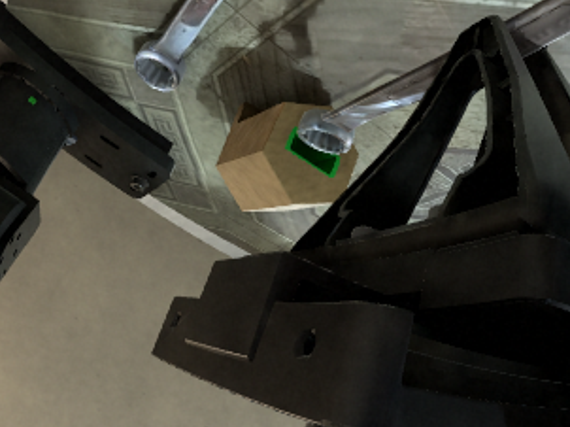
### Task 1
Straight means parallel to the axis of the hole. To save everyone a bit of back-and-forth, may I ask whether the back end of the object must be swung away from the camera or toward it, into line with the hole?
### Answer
Away

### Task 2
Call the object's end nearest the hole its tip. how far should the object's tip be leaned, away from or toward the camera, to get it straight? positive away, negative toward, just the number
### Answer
-3°

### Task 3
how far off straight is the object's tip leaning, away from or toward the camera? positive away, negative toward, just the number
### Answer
+3°

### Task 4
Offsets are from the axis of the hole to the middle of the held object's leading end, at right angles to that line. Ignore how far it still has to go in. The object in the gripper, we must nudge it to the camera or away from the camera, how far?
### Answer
Away from the camera, 6 mm.

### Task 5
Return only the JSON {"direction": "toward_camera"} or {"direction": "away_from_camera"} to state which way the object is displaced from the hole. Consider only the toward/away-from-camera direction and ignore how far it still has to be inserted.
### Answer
{"direction": "toward_camera"}

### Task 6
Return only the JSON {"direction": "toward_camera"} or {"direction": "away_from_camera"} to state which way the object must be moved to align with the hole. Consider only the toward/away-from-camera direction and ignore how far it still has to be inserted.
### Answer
{"direction": "away_from_camera"}

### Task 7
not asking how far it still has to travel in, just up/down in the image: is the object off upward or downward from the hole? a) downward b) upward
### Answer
b

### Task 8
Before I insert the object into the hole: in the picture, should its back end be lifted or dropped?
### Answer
Dropped

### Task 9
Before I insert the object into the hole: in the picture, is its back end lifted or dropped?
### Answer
Lifted

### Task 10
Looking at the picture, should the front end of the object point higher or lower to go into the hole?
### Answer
higher
